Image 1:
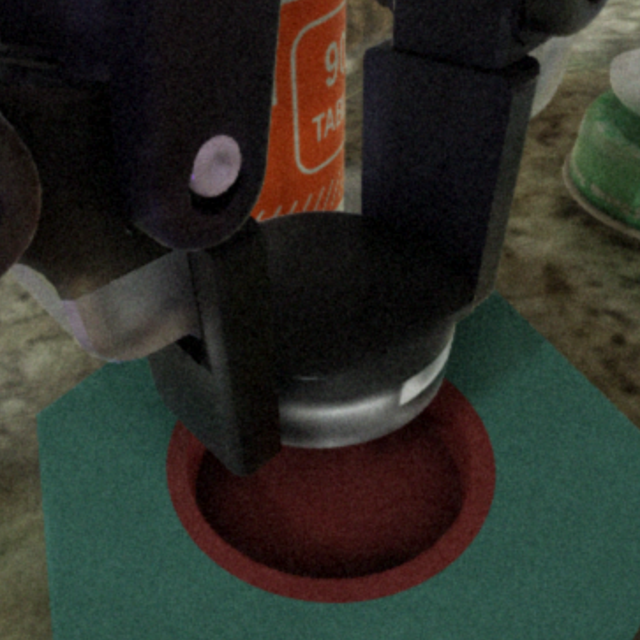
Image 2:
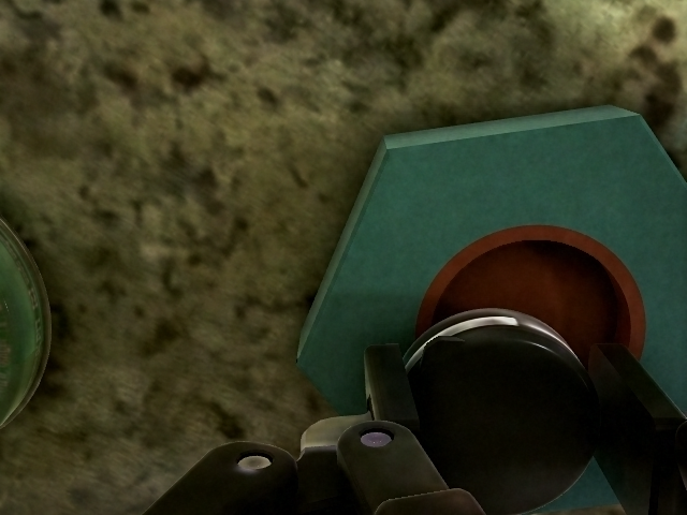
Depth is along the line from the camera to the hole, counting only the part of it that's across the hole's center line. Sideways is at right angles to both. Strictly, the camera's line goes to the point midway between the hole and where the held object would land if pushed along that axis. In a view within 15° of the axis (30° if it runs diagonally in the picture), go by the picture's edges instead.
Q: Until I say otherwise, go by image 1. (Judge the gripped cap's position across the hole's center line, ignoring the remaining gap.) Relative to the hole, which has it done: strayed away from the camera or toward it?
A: away
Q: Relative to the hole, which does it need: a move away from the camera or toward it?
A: toward
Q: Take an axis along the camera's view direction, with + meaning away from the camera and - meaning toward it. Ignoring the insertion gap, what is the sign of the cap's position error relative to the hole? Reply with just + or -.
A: +
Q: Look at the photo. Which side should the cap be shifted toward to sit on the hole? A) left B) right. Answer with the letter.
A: B
